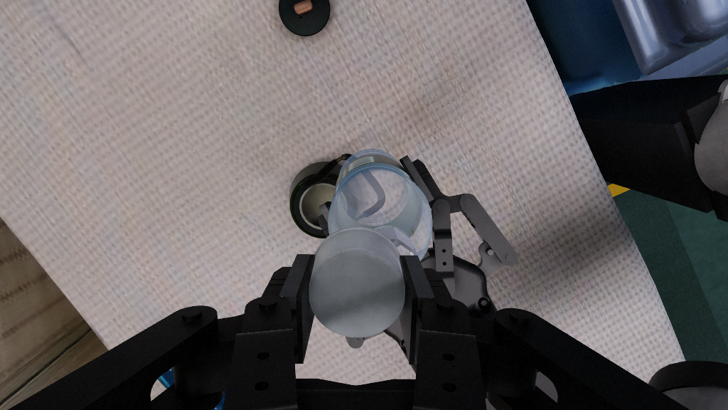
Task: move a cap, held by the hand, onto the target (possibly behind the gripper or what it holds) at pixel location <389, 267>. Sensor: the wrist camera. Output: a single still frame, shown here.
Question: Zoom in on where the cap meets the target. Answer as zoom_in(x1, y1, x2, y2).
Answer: zoom_in(270, 140, 490, 360)
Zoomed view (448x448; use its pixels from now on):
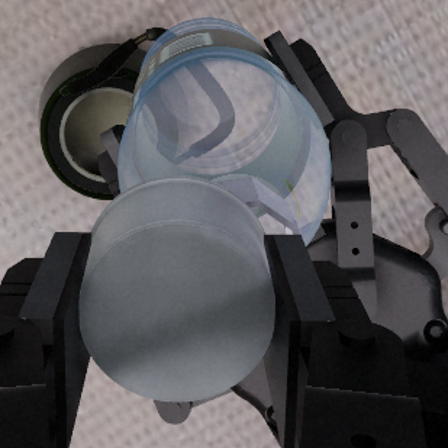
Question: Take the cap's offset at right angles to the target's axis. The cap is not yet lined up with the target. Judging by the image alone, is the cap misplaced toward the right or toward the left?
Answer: Toward the left
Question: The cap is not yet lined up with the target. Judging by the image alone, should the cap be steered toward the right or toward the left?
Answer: Toward the right
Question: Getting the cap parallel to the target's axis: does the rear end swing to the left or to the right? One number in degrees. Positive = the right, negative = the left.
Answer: 0
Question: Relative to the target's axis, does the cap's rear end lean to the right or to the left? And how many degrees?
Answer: 0°
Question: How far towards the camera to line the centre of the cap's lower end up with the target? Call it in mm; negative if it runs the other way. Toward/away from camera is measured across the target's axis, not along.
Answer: -10.8
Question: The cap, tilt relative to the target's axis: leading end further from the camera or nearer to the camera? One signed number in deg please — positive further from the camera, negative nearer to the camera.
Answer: -1
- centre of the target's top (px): (243, 259)
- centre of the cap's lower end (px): (177, 263)
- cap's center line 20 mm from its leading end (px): (177, 312)
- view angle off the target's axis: 23°
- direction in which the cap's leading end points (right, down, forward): [-0.01, -0.25, 0.97]
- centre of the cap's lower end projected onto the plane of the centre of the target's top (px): (177, 218)
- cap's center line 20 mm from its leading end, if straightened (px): (177, 311)
